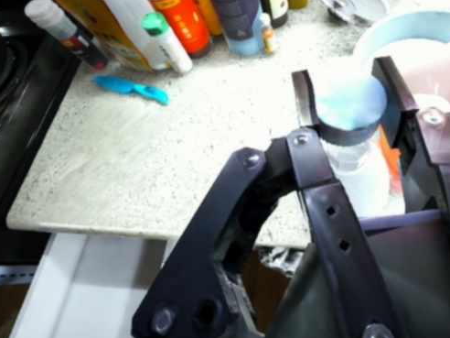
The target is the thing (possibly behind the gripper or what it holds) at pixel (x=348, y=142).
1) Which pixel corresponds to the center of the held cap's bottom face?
(344, 116)

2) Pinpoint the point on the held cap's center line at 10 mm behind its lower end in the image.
(346, 103)

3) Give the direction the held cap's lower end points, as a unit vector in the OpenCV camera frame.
[0.11, 0.39, 0.91]

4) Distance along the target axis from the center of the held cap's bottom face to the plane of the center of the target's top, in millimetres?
28.4 mm
